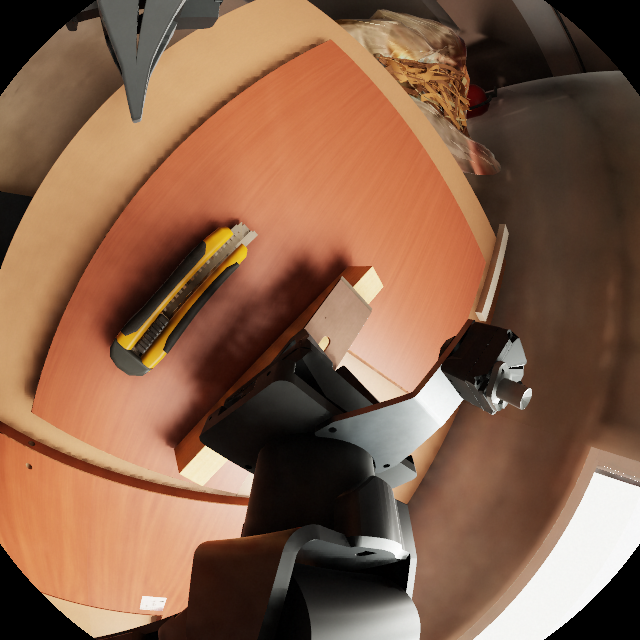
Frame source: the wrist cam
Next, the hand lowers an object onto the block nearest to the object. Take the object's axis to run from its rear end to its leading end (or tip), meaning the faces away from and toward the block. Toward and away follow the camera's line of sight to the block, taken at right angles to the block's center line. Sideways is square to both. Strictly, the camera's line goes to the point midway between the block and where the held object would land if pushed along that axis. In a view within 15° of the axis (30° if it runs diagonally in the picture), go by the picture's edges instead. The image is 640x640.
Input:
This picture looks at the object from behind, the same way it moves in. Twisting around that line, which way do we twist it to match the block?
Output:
Clockwise.
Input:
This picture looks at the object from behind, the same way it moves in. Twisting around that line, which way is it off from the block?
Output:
Counterclockwise.
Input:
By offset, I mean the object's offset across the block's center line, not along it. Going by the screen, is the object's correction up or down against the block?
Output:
The correction is down on the screen.
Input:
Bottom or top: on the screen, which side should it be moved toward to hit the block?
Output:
bottom
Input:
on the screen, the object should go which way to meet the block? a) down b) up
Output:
a
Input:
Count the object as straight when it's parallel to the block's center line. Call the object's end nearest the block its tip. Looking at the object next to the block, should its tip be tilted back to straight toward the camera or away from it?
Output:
Its tip should be tilted back toward the camera.
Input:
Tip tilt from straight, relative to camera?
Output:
11° away from the camera.
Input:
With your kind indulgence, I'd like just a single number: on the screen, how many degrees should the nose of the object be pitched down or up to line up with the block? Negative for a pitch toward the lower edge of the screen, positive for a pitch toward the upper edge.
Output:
+9°
